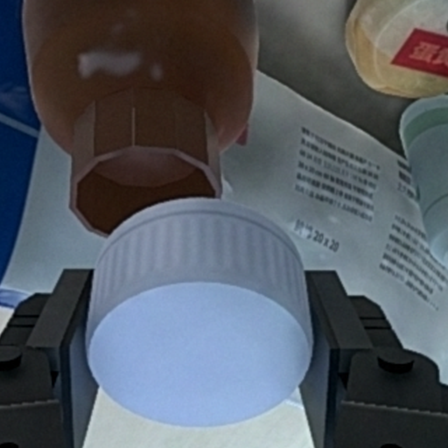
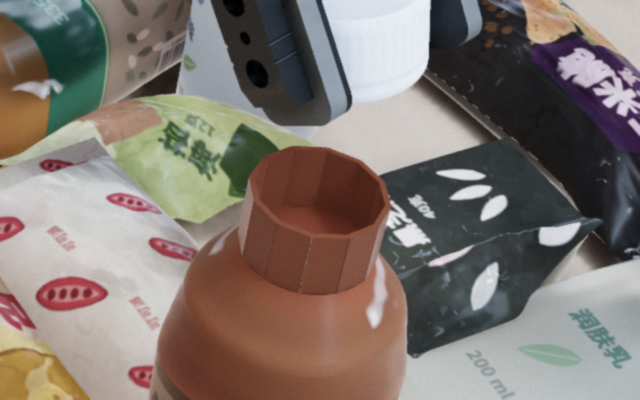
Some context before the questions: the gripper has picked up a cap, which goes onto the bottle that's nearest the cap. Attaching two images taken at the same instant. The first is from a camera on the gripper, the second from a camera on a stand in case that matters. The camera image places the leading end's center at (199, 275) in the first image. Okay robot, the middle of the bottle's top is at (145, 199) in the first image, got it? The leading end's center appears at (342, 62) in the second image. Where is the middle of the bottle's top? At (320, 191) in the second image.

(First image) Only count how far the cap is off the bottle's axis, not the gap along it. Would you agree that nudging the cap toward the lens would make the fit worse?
Yes

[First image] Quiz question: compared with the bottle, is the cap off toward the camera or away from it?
Toward it

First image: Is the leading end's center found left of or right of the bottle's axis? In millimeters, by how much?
Right, 10 mm

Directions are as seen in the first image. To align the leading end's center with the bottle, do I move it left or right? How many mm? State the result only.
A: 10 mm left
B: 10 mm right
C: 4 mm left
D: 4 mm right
A

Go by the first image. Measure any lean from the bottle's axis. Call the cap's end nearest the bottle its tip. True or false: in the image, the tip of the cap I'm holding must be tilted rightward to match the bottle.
False

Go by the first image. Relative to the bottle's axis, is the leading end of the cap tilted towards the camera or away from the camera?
Away

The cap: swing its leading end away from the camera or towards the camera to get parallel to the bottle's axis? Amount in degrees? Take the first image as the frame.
Towards, 11°
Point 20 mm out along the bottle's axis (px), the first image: (146, 275)
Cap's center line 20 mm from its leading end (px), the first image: (199, 357)
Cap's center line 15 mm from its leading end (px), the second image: (342, 3)
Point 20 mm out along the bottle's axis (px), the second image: (336, 122)
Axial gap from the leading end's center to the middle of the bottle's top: 27 mm
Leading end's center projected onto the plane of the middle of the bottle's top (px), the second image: (321, 154)
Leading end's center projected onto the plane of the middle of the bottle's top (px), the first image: (192, 169)
